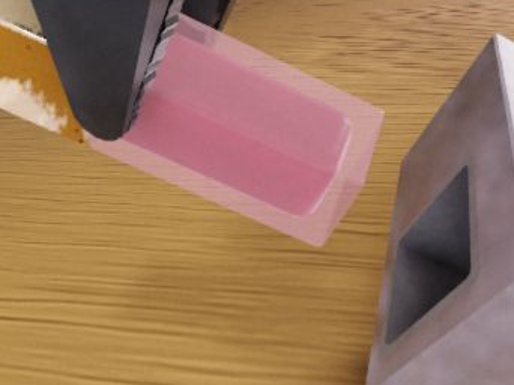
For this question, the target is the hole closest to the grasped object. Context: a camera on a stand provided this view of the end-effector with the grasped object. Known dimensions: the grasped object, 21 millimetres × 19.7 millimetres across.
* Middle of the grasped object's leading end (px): x=354, y=181
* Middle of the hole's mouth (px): x=426, y=254
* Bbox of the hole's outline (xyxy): [383, 162, 471, 350]
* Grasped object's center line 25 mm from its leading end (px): x=227, y=123
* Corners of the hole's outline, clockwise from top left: x=467, y=162, x=471, y=274, x=383, y=350, x=398, y=241
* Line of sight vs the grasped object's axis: 82.4 degrees
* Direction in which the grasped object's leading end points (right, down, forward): [0.90, 0.42, 0.10]
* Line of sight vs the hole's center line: 68.9 degrees
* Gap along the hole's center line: 15.7 mm
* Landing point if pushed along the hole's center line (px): x=428, y=216

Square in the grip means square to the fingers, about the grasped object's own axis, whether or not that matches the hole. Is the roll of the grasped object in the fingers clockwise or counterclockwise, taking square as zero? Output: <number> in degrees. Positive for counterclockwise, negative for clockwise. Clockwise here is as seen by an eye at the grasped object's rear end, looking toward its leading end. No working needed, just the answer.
-13.0

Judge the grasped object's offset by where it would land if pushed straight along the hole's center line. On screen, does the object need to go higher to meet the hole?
No

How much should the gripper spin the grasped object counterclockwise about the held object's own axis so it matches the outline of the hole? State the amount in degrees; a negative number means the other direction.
6.3

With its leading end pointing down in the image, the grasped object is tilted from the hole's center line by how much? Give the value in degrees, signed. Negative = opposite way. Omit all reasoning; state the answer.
-0.8

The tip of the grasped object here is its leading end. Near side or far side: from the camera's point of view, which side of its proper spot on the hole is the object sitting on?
Far side

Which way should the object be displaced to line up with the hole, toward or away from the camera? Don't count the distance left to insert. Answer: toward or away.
toward
